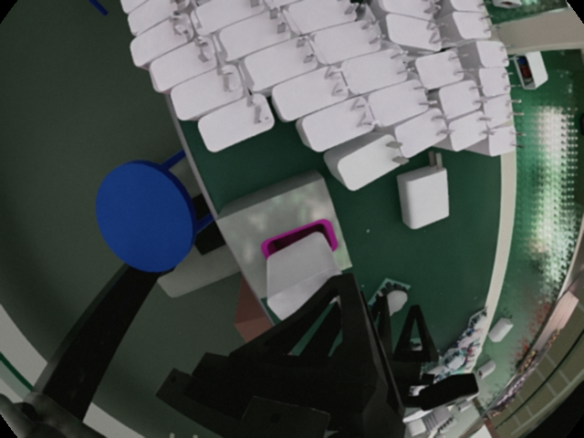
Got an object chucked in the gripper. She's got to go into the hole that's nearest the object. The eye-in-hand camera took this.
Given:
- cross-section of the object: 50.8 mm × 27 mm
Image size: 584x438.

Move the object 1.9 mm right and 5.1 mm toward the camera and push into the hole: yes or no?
No. Roll the object 8.2 degrees clockwise, as seen from its rear end. Then make that move, and slide it straight in.

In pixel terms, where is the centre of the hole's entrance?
[299, 246]

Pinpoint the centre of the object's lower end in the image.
[299, 256]

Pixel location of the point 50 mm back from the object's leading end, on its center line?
[308, 296]

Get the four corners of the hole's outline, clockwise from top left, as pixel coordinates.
[264, 243], [324, 221], [333, 249], [277, 269]

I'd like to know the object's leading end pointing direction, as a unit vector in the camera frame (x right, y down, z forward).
[-0.08, -0.38, 0.92]

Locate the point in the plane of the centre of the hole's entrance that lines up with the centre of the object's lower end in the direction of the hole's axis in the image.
[298, 252]

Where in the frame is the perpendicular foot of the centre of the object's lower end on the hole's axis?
[300, 250]
